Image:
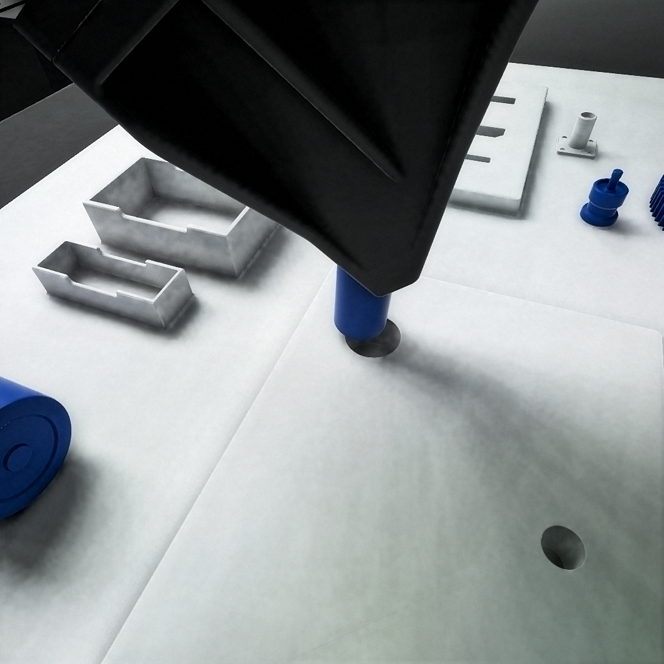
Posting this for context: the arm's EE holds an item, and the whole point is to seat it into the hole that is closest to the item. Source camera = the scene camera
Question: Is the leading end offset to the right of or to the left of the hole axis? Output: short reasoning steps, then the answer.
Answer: Leading end at (359, 320), hole at (372, 335)
Gap along the axis ≈ 3.3 mm
Pushed straight in, it lands at (359, 327)
Its miss has a component of 13.3 px left
Scale that way ≈ 3.25 px/mm
Offset = 13.3 / 3.25 = 4.1 mm
Answer: Left
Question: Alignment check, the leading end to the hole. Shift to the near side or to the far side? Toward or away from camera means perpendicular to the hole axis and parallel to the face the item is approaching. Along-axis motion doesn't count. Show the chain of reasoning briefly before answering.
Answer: Leading end at (359, 320), hole at (372, 335)
Gap along the axis ≈ 3.3 mm
Pushed straight in, it lands at (359, 327)
Its miss has a component of 8.0 px to the far side
Scale that way ≈ 2.45 px/mm
Offset = 8.0 / 2.45 = 3.3 mm
Answer: Near side
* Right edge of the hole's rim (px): (400, 336)
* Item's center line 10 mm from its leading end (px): (362, 298)
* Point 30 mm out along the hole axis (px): (375, 260)
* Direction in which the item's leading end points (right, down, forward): [-0.04, 0.61, 0.79]
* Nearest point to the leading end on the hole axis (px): (373, 328)
